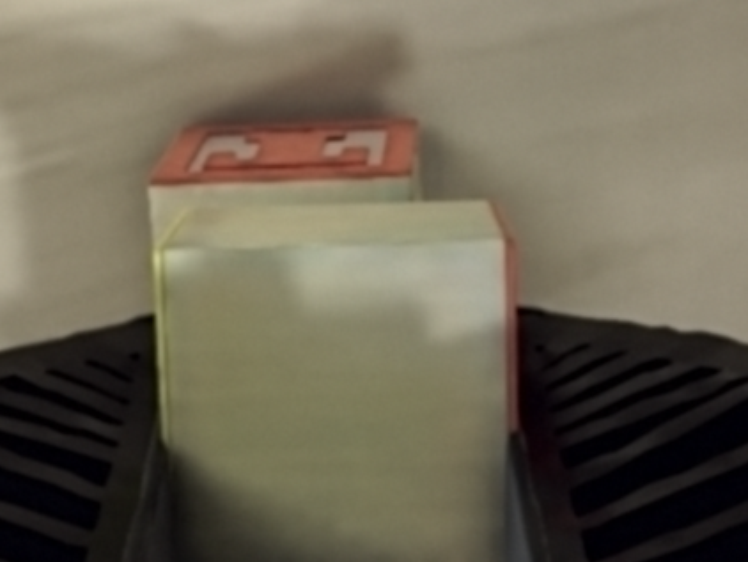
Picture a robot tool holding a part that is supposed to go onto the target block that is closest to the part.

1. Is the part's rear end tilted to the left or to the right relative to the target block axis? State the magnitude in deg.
1° right

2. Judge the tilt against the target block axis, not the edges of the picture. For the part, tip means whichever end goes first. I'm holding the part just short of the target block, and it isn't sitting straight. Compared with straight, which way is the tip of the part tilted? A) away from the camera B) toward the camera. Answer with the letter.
A

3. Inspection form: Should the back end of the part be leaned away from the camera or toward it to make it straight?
The back end should be leaned 7° away from the camera.

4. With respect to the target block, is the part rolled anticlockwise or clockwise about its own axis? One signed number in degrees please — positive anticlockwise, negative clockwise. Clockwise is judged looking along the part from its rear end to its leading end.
-1

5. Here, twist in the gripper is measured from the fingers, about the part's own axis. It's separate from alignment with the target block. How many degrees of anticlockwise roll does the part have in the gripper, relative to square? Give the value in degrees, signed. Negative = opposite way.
-1

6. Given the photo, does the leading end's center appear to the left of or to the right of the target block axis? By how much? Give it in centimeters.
0.69 cm right

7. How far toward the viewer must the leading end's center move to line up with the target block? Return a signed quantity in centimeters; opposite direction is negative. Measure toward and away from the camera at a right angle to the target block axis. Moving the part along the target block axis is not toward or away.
-0.60

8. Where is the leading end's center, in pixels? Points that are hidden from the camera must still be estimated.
(344, 351)

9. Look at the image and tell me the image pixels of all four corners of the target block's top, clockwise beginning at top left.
(146, 178), (412, 168), (424, 430), (167, 439)

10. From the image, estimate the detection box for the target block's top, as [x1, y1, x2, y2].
[146, 168, 424, 439]

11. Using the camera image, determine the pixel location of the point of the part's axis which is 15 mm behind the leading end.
(342, 381)

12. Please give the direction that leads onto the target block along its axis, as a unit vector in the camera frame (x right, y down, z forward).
[0.01, -0.28, 0.96]

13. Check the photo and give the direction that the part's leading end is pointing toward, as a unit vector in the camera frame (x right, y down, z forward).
[-0.03, -0.16, 0.99]

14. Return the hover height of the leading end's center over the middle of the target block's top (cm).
2.93

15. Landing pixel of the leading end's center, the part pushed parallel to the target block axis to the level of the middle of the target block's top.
(360, 272)
